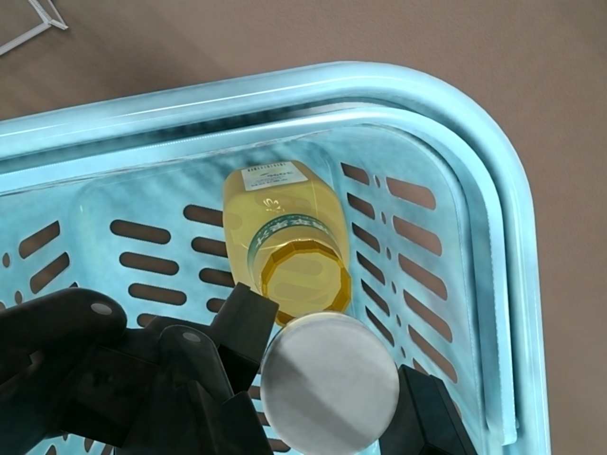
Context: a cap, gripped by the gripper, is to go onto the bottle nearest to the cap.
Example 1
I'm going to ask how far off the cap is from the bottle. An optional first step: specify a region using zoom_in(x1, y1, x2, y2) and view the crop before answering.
zoom_in(110, 105, 460, 455)
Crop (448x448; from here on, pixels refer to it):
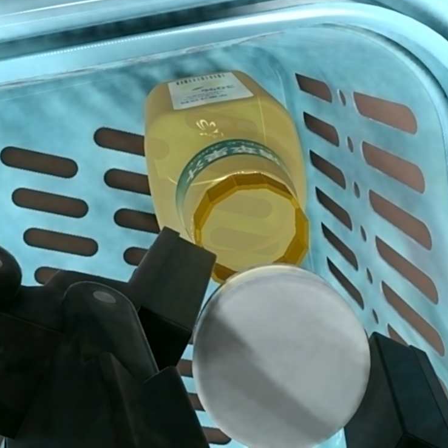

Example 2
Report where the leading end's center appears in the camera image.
(275, 344)

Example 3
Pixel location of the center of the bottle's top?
(253, 239)

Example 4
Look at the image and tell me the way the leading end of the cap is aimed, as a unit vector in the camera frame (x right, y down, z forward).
[-0.04, 0.04, 1.00]

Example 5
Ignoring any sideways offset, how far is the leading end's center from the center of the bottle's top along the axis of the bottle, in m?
0.035 m

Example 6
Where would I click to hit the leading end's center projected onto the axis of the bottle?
(275, 291)

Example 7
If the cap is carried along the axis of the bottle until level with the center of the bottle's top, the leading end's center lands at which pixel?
(253, 284)

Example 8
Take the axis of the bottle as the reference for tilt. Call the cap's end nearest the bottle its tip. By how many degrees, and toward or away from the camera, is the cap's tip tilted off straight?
17 degrees, away from the camera.

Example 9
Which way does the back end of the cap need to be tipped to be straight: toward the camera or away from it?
The back end needs to be tipped away from the camera.

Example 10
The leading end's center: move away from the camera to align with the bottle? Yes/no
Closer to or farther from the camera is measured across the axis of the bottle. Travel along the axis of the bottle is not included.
no
